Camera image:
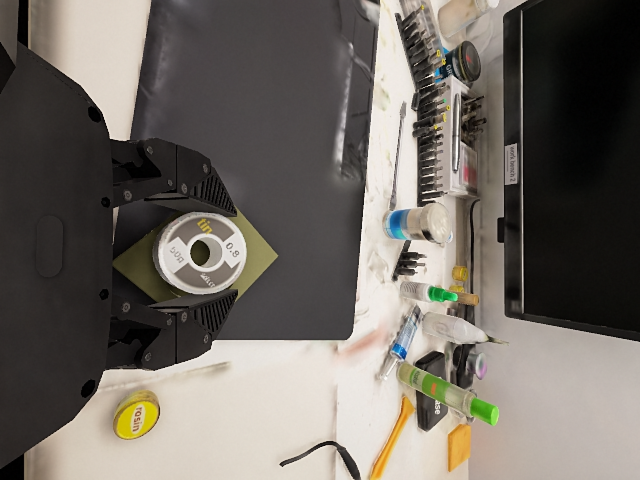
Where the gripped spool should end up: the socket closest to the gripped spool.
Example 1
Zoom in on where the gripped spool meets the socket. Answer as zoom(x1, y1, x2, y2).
zoom(110, 180, 280, 350)
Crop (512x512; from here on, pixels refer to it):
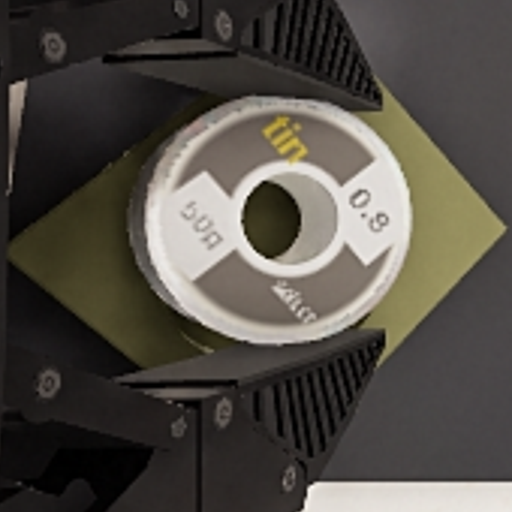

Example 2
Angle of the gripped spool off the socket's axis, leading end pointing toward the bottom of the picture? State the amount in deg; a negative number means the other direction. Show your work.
Leading end at (258, 220)
30 mm back along its center line: (291, 221)
If it were straight, that would be at (285, 223)
The difference has a component of 2.5 px toward the top of the picture
At about 4.42 px/mm, that's 2.5 / 4.42 = 0.6 mm
Its back end leans asin(0.6 / 30) = 1° that way, so its leading end points toward the bottom of the picture
Answer: 1

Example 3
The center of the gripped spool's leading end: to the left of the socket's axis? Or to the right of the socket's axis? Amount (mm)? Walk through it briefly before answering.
Leading end at (258, 220), socket at (279, 258)
Gap along the axis ≈ 3.9 mm
Pushed straight in, it lands at (255, 219)
Its miss has a component of 24.5 px left
Scale that way ≈ 4.11 px/mm
Offset = 24.5 / 4.11 = 6.0 mm
Answer: Left, 6.0 mm

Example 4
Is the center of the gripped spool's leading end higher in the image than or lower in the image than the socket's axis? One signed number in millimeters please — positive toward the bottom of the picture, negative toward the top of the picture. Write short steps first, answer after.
Leading end at (258, 220), socket at (279, 258)
Gap along the axis ≈ 3.9 mm
Pushed straight in, it lands at (255, 219)
Its miss has a component of 39.9 px toward the top of the picture
Scale that way ≈ 3.82 px/mm
Offset = 39.9 / 3.82 = 10.4 mm
Answer: -10.4

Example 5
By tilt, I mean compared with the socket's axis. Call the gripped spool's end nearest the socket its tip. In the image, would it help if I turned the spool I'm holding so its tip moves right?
Yes

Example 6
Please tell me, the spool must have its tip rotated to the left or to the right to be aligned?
To the right.

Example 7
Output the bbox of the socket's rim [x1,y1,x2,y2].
[152, 149, 387, 368]

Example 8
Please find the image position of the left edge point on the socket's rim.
(151, 264)

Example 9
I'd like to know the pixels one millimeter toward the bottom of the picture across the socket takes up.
3.8

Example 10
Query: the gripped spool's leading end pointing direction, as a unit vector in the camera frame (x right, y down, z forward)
[-0.62, 0.03, 0.79]

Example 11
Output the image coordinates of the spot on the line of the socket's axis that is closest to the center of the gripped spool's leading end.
(283, 259)

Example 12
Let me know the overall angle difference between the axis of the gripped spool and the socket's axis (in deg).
3 degrees
